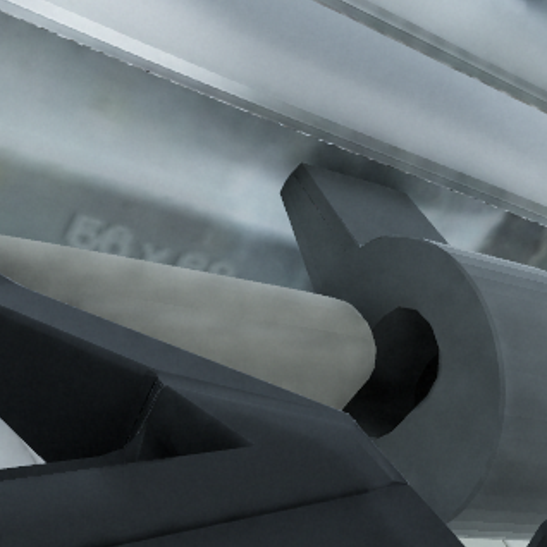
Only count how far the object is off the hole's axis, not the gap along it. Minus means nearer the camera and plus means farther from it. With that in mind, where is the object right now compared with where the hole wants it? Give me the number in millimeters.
+7.3 mm
